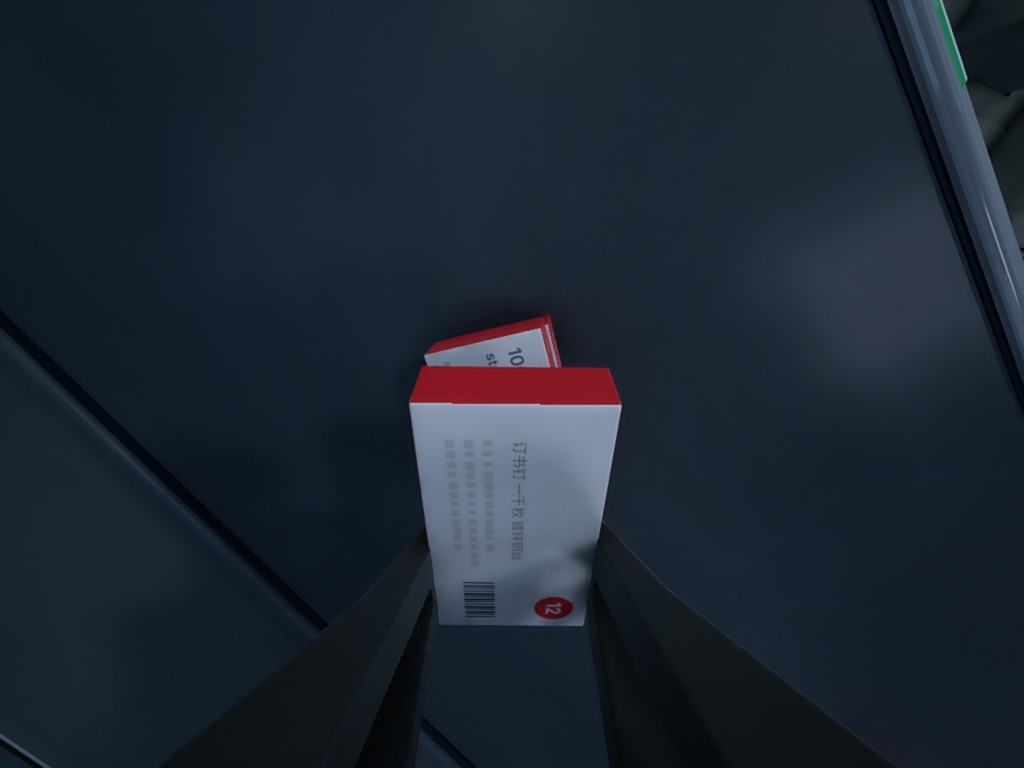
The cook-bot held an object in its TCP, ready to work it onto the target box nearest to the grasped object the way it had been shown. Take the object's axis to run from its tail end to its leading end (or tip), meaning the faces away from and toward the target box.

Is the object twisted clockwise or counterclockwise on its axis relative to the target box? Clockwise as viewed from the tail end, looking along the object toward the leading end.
Clockwise
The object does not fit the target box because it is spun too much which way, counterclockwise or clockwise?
clockwise
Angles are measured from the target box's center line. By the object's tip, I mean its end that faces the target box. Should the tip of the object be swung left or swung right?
It should be swung right.
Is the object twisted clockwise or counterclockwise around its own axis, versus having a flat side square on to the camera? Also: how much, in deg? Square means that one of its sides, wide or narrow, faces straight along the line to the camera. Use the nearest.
Clockwise, 1°
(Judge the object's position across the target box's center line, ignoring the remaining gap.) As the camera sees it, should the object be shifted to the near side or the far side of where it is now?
the far side
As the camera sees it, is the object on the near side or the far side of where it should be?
the near side
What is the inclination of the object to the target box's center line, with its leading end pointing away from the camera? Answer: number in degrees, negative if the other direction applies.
-9
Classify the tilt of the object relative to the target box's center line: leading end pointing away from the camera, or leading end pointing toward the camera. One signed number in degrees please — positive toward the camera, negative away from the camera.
+9
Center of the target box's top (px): (510, 441)
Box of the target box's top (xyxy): [421, 326, 590, 535]
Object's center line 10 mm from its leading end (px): (513, 525)
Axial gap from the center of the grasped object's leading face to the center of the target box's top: 36.0 mm
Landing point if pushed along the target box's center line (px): (526, 421)
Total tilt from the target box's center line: 12°
